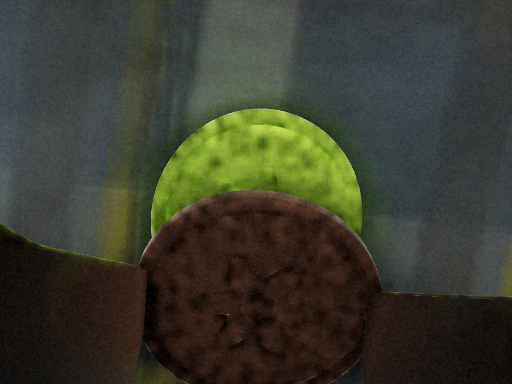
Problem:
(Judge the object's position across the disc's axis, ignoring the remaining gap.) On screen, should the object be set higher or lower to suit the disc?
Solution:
higher
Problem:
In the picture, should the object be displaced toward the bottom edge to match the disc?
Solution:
No
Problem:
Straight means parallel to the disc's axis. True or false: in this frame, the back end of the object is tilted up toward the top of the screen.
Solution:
False
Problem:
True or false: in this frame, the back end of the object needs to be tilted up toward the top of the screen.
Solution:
True
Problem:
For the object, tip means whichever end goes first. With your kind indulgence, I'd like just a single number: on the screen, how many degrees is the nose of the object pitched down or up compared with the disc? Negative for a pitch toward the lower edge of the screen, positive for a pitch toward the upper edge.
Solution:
+11°
